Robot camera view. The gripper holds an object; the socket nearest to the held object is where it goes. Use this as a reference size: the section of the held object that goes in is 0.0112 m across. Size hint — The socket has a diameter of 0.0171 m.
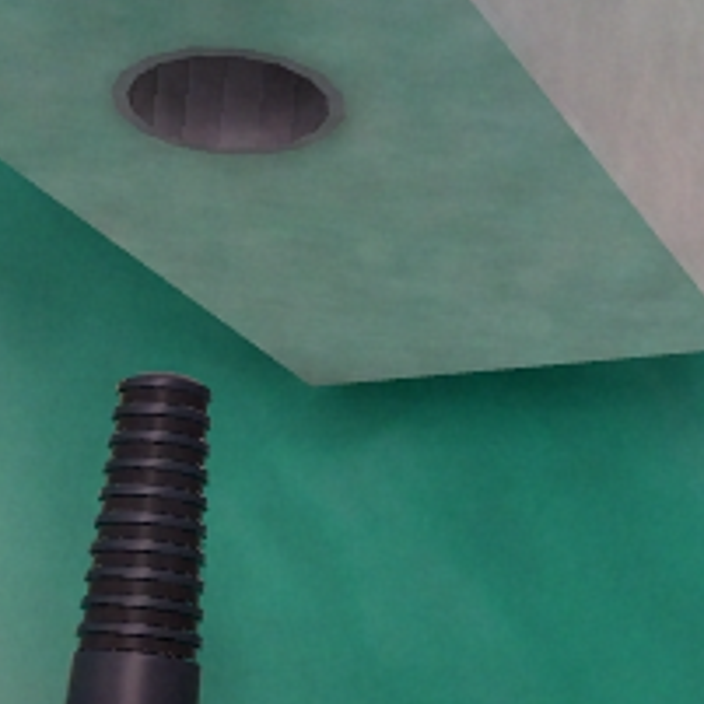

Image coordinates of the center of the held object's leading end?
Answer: (165, 379)
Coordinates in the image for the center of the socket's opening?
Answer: (227, 104)
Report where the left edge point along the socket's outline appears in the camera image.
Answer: (126, 95)
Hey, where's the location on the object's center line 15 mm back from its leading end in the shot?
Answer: (148, 544)
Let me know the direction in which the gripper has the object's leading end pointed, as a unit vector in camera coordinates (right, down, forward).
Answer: [0.11, -0.98, 0.14]
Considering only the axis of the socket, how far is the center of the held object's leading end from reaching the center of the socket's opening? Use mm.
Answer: 21 mm
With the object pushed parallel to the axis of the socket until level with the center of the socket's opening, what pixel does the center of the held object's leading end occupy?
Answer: (189, 163)
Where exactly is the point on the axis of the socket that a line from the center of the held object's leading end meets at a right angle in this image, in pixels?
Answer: (204, 335)
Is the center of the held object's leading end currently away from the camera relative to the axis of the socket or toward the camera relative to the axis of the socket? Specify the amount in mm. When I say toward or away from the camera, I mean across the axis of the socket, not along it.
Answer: 12 mm away
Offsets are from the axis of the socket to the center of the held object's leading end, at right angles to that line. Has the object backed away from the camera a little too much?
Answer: Yes
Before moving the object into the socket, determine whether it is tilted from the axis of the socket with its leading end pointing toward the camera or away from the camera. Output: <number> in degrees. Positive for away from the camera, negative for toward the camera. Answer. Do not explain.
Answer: -5
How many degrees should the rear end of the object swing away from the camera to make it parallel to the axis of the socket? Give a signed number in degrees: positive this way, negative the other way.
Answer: -5
